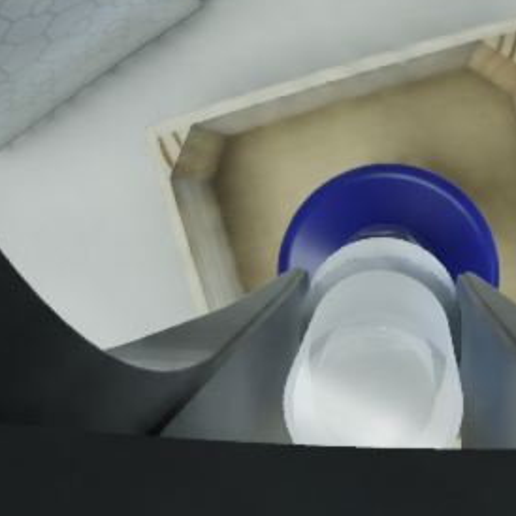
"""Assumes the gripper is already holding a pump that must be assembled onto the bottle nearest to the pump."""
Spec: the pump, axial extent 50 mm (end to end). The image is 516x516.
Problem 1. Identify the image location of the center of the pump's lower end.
[382, 314]
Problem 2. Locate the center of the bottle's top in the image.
[383, 285]
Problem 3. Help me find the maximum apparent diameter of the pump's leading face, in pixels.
156
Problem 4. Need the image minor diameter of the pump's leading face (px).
151
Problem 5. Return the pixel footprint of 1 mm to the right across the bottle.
5.0
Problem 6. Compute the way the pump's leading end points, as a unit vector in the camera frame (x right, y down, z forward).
[0.04, -0.15, 0.99]
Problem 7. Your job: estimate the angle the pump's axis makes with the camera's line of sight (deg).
13
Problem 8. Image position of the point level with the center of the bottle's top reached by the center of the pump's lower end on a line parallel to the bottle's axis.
[386, 300]
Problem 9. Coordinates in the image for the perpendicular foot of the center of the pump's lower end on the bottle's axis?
[379, 298]
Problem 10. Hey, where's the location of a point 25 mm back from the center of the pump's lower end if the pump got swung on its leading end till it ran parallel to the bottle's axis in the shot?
[374, 339]
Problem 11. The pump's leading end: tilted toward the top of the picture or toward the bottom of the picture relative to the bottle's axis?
up
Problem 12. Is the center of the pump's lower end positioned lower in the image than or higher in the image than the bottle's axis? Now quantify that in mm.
2.9 mm lower
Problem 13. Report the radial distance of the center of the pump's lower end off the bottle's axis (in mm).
3.0
